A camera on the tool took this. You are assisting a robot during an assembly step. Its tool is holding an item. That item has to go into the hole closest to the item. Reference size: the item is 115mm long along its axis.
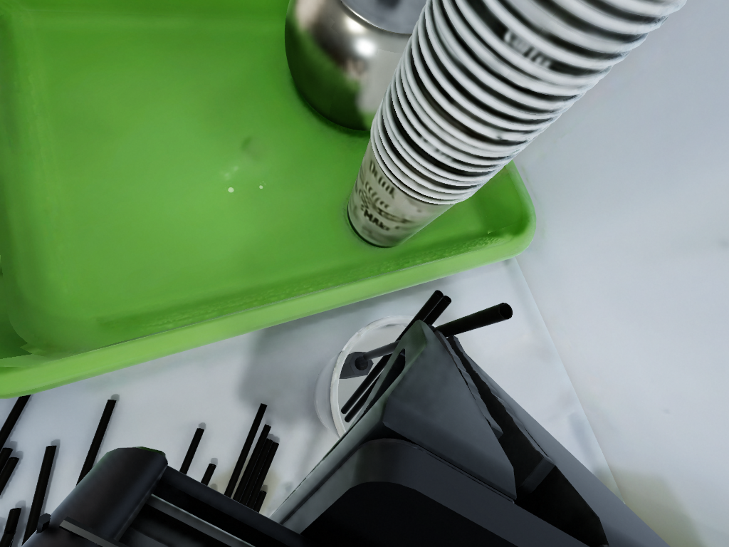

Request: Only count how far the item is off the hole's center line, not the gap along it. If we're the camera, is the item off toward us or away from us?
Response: away from us
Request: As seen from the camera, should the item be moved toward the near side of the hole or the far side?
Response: near
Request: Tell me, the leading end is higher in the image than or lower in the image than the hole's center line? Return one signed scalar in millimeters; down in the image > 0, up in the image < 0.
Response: -3
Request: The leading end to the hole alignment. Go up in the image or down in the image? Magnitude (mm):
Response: 3 mm down
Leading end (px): (367,356)
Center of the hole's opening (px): (361,363)
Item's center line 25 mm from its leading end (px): (382,351)
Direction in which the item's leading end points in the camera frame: [-0.29, 0.30, 0.91]
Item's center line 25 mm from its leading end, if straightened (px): (383,350)
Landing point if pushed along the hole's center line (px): (365,356)
